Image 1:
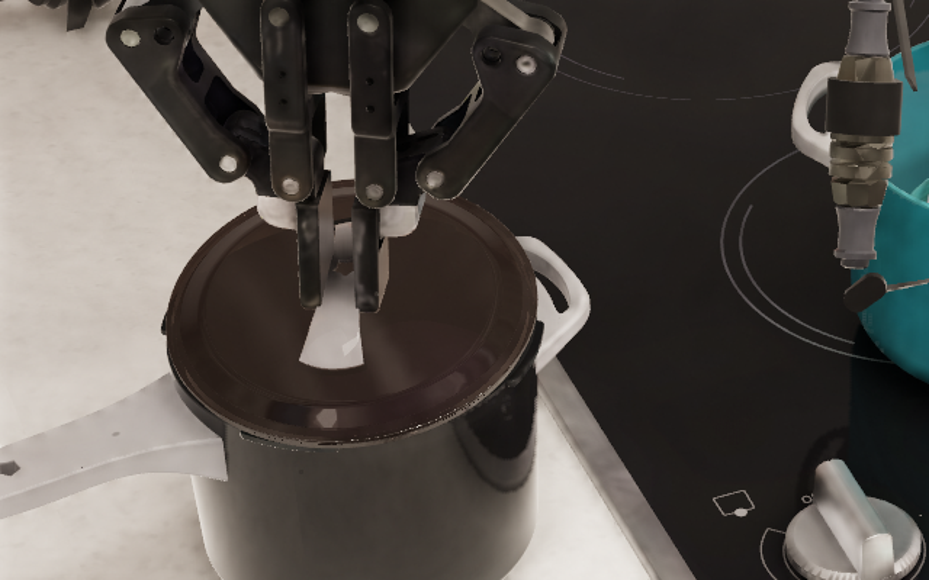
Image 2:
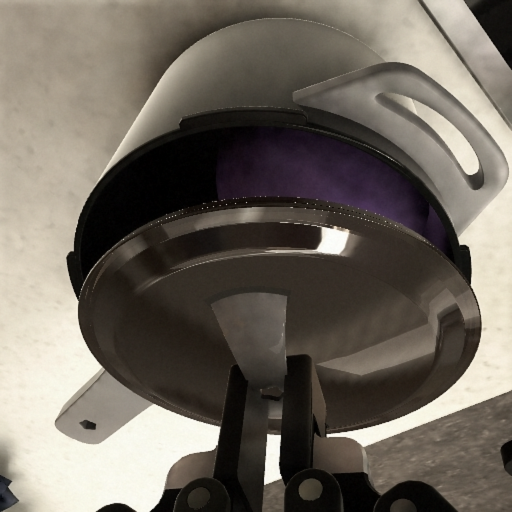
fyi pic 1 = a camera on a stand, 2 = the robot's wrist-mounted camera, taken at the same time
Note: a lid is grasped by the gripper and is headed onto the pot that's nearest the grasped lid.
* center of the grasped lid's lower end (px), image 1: (352, 318)
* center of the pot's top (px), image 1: (351, 325)
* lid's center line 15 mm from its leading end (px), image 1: (347, 282)
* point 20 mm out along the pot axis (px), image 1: (346, 272)
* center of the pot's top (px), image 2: (264, 292)
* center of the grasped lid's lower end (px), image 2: (276, 332)
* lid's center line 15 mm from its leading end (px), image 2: (274, 377)
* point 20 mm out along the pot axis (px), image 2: (257, 343)
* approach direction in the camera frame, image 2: [0.09, -0.65, 0.75]
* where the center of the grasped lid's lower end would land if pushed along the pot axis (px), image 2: (278, 310)
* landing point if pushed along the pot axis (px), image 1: (355, 341)
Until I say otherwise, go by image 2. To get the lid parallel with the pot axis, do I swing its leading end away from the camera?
yes
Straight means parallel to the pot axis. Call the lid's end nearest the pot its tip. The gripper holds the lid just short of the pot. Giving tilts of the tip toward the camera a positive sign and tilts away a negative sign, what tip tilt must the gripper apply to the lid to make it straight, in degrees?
-7°
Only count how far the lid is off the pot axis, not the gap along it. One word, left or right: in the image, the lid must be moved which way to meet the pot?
left
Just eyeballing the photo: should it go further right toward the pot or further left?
It should go further left.
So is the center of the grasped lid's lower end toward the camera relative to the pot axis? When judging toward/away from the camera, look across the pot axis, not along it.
no
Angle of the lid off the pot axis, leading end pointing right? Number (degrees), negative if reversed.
-2
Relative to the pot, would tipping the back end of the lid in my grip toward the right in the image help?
No
